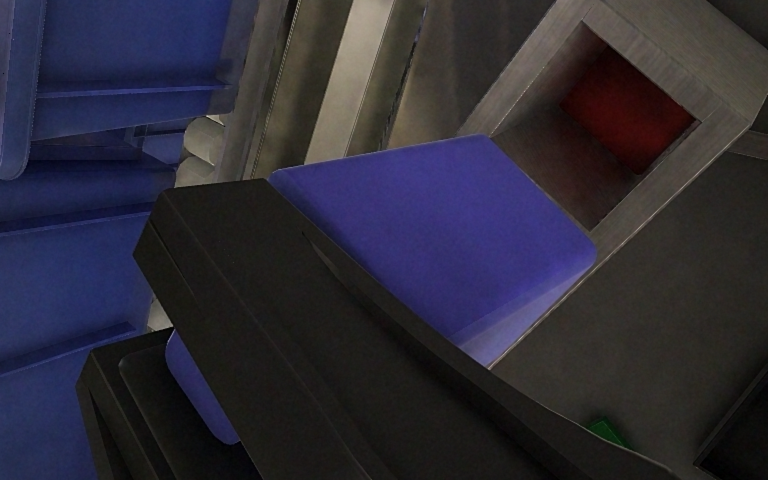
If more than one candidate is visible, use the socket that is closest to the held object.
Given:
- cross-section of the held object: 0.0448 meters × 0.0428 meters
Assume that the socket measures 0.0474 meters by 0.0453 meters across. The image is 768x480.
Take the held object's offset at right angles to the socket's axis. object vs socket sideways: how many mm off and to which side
6.2 mm, left
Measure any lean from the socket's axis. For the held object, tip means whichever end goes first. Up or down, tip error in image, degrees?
Down 5°
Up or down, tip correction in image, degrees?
Up 5°
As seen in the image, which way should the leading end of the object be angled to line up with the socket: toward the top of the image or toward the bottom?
top
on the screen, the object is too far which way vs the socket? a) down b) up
a
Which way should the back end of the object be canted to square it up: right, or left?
It should be canted right.
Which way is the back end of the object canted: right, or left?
It's canted left.
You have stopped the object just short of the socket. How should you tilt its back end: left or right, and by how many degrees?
Right, 7°
